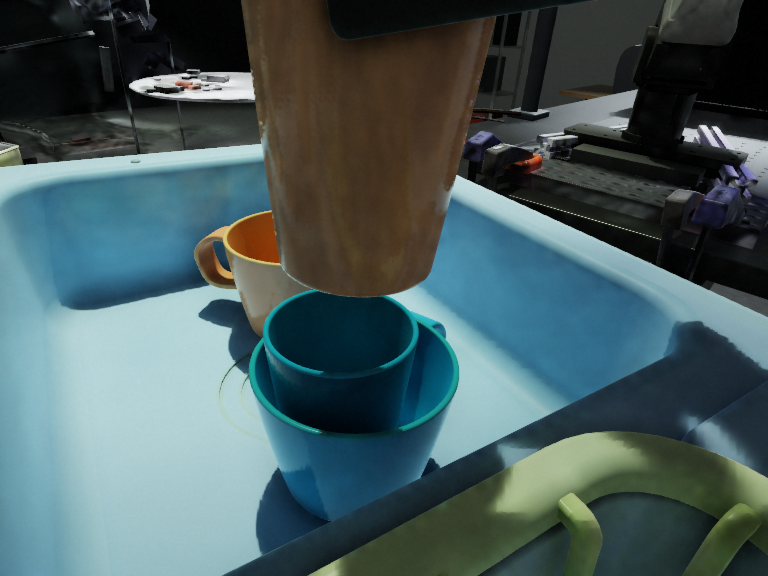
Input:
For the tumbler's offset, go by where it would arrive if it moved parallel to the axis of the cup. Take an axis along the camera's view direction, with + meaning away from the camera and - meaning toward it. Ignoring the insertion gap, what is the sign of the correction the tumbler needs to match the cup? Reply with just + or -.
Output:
+
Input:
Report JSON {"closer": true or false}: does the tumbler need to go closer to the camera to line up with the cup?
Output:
{"closer": false}
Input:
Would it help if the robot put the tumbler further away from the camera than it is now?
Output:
Yes
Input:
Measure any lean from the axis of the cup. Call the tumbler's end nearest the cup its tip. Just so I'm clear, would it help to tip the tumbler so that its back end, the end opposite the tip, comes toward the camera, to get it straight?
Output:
Yes
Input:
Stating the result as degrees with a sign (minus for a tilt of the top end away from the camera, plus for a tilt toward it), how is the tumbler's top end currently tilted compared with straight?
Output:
-2°
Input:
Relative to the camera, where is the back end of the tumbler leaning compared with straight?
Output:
Away from the camera
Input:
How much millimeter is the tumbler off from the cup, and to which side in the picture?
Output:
3.0 mm to the right
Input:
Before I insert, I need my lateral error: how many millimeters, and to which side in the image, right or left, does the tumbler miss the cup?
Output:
3.0 mm, right
